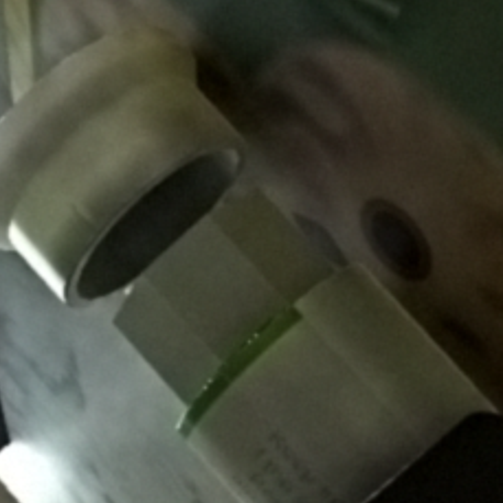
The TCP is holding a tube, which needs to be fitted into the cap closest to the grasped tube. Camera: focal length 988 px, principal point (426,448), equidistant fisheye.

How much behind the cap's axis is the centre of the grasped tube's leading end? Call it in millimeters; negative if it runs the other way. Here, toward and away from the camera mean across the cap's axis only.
-1.7
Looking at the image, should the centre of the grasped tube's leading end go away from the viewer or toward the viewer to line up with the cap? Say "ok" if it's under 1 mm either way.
Away
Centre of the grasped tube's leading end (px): (191,261)
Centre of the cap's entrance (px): (158,225)
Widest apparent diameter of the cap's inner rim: 213 px
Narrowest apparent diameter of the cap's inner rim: 59 px
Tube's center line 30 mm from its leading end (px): (364,451)
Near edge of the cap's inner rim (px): (136,201)
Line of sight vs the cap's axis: 74°
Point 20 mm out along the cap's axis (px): (269,347)
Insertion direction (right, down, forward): [-0.68, -0.73, -0.06]
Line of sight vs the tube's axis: 76°
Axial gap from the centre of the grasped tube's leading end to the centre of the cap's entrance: 6.4 mm
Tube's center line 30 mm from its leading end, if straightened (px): (365,450)
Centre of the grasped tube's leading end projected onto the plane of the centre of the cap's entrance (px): (156,222)
